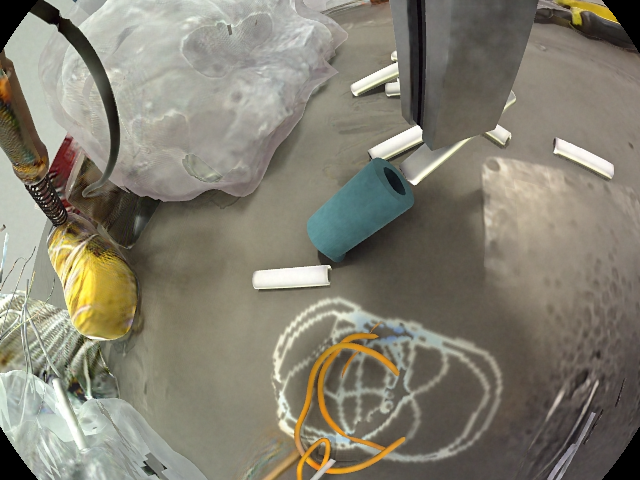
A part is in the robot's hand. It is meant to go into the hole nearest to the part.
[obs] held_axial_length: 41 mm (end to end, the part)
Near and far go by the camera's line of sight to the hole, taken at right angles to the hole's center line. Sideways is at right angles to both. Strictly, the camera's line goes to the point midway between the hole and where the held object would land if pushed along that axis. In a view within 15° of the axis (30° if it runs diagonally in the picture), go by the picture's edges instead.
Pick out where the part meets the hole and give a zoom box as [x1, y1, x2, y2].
[360, 140, 460, 240]
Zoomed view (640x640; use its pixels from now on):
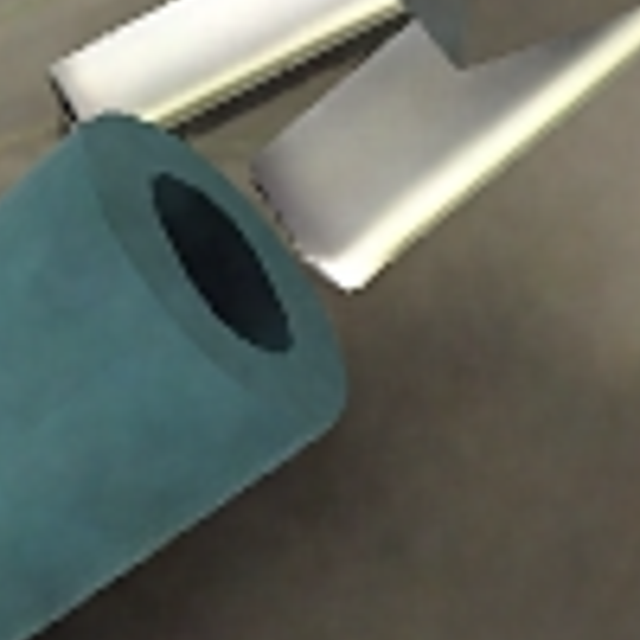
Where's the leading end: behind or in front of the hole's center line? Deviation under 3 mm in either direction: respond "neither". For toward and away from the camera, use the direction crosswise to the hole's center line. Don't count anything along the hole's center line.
neither
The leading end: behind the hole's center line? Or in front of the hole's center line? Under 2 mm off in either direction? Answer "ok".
ok
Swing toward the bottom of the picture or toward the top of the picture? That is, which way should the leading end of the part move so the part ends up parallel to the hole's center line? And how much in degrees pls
Up, 1°
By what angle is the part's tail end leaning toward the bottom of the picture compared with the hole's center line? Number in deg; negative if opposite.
-1
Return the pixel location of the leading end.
[295, 228]
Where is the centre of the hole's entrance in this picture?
[222, 262]
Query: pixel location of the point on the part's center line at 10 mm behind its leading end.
[457, 95]
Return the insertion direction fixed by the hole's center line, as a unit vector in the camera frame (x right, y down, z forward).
[-0.58, 0.47, 0.67]
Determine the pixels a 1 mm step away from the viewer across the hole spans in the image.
7.4
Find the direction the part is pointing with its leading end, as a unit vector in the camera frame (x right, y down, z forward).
[-0.63, 0.53, 0.56]
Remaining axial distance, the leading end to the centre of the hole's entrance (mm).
3.5 mm
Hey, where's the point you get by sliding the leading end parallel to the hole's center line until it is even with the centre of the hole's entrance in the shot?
[241, 272]
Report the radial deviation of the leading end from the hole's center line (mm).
1.5 mm
